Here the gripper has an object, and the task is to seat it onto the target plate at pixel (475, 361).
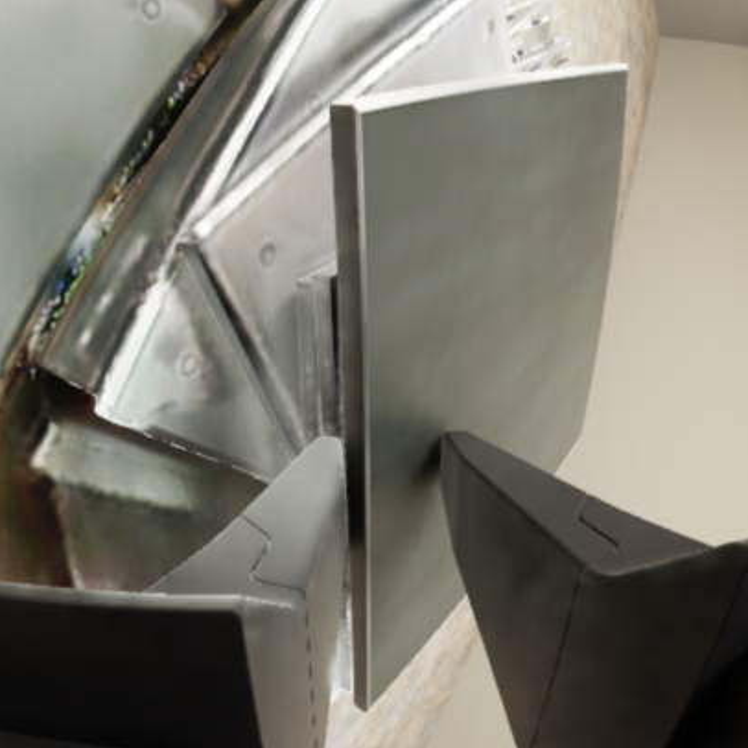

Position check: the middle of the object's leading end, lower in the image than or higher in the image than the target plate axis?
higher
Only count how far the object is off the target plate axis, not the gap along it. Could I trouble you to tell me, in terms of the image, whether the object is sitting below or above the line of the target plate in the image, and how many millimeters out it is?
Above, 4 mm
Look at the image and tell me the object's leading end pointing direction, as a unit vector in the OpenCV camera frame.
[-0.76, -0.26, 0.59]
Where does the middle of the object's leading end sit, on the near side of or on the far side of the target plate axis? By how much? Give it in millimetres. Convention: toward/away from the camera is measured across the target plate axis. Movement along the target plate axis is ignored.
near side, 21 mm
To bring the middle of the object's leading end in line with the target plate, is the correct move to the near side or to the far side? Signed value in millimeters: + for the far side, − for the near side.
21
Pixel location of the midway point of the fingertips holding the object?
x=381, y=463
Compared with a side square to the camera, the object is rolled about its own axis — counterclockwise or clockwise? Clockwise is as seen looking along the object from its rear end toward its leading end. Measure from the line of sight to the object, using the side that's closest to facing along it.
counterclockwise
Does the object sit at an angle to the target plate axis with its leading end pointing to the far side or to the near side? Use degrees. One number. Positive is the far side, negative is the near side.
3
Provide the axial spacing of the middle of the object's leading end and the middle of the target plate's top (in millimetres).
17 mm
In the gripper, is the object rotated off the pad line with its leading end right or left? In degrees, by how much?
left, 49 deg
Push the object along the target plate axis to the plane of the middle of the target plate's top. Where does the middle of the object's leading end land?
x=450, y=338
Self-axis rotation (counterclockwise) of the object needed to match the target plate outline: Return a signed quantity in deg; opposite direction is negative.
0
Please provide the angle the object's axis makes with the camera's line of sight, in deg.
71 deg
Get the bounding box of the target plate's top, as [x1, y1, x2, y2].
[326, 145, 553, 638]
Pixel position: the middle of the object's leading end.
x=516, y=355
